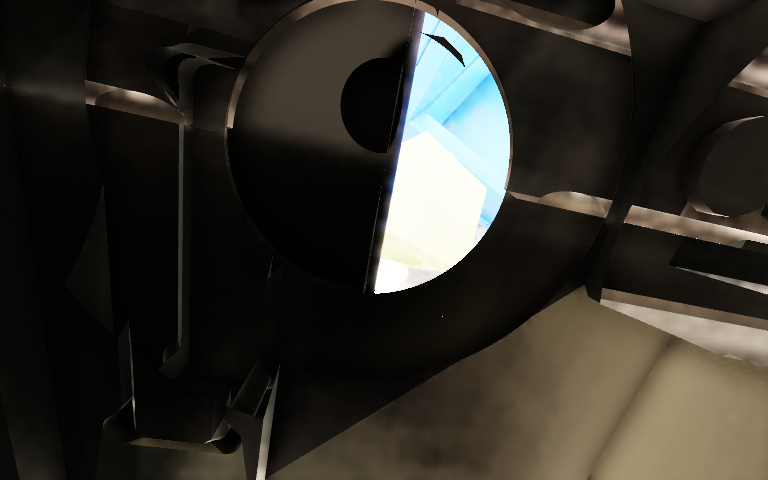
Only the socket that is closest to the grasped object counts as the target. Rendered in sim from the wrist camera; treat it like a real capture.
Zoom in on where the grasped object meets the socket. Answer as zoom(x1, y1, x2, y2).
zoom(310, 190, 450, 330)
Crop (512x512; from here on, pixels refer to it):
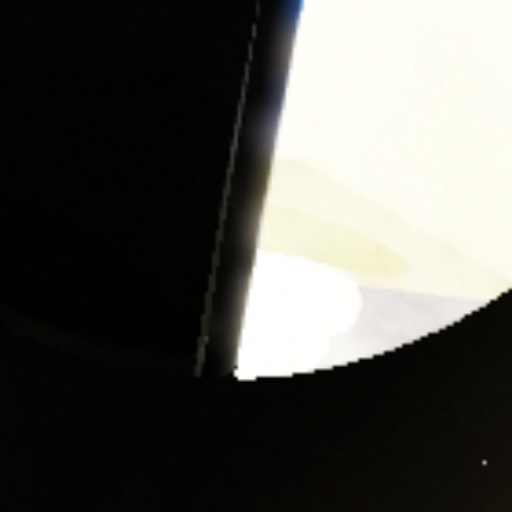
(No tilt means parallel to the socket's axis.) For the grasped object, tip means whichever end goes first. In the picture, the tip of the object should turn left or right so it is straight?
right
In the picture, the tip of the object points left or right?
left
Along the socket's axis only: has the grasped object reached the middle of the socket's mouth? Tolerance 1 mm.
no
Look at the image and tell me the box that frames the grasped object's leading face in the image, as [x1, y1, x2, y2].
[170, 246, 361, 301]
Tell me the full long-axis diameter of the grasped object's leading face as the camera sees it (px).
194 px
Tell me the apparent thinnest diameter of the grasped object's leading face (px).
47 px
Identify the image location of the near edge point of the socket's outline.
[317, 216]
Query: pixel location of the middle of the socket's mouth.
[307, 238]
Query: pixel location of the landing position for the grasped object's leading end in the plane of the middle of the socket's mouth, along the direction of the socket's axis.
[280, 229]
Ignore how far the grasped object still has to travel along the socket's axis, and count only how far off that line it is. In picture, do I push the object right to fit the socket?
Yes
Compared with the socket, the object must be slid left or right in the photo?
Right
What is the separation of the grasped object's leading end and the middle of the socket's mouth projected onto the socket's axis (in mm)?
6 mm
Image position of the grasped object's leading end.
[264, 275]
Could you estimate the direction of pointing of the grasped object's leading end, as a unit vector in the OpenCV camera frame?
[0.15, -0.93, 0.33]
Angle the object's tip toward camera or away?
toward
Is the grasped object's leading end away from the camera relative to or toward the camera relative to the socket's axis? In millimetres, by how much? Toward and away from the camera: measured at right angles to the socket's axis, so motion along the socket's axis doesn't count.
Can't tell exactly from this view: probably between 8 mm toward and 2 mm away. I'd look again from closer, or from another side.
